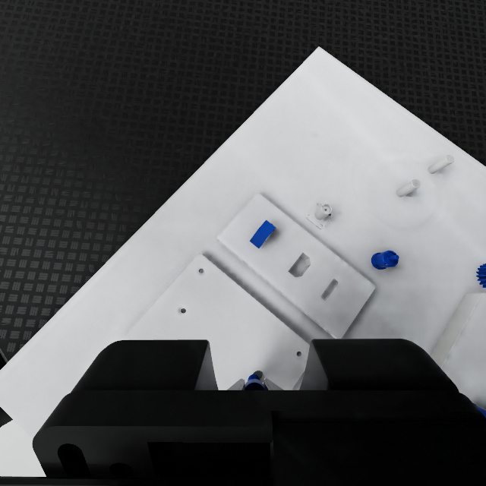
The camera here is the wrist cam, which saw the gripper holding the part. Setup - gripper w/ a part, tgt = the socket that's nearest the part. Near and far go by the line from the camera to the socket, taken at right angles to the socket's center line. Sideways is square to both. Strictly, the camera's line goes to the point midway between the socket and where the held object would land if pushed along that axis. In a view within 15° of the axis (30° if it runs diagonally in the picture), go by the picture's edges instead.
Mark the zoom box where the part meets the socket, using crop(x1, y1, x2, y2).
crop(200, 330, 300, 430)
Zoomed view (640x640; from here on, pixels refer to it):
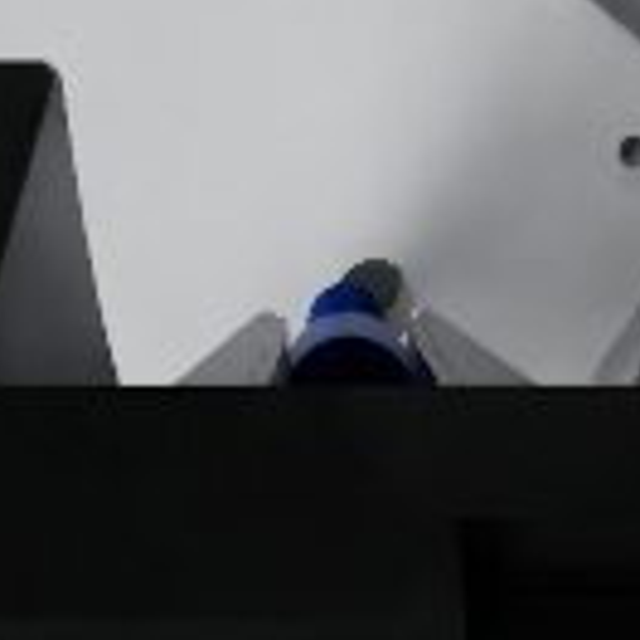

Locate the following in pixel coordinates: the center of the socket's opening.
(375, 303)

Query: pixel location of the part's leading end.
(345, 323)

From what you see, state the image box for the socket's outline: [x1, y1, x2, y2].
[335, 259, 414, 346]

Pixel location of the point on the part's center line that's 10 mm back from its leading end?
(346, 353)

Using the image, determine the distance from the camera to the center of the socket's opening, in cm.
19.2 cm

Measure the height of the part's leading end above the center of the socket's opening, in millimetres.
5

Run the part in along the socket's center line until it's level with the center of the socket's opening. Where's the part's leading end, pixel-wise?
(339, 307)

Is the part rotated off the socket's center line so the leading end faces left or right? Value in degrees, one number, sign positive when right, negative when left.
+4

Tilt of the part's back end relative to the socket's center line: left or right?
left

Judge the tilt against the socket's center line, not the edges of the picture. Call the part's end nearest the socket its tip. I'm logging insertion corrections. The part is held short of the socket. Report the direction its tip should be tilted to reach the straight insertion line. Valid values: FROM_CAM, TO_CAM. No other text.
TO_CAM

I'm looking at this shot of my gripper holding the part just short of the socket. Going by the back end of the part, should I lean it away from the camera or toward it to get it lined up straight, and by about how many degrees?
Away from the camera, 4°

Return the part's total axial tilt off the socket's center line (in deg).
6
